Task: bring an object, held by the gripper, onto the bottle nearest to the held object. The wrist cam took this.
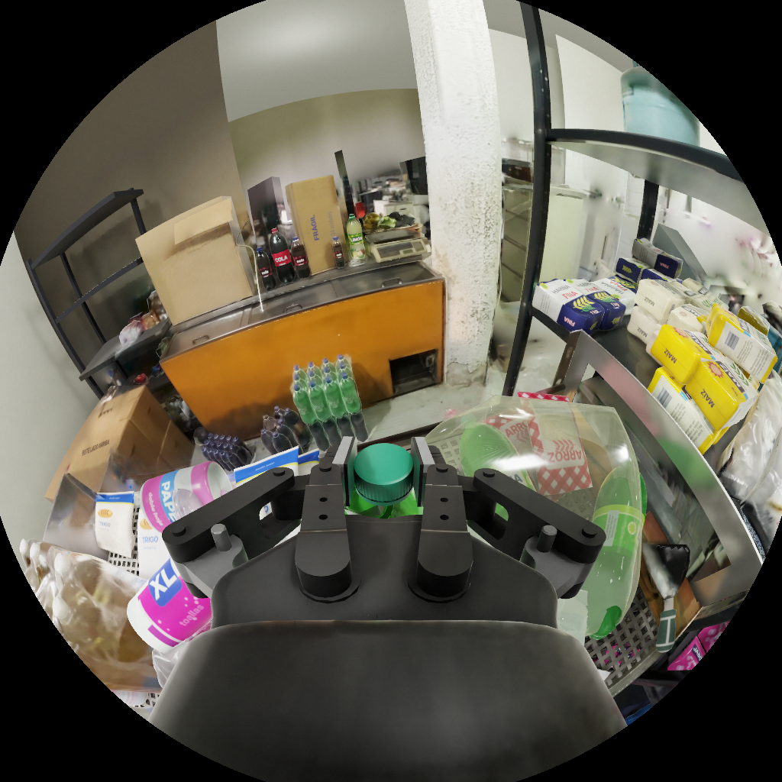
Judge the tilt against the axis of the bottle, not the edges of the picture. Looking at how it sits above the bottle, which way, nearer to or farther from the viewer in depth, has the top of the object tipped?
Away from the viewer
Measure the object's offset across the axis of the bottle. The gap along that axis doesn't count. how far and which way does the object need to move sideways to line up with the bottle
13.7 mm left
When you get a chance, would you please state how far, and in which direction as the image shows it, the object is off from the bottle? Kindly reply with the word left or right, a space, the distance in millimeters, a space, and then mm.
right 13.7 mm
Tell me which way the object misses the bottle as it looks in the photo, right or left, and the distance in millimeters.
Right, 13.7 millimeters
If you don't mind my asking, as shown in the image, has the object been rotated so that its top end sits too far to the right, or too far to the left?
Its top end sits 9° too far to the right.
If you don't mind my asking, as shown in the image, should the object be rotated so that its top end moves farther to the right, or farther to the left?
Its top end should move 9° farther to the left.
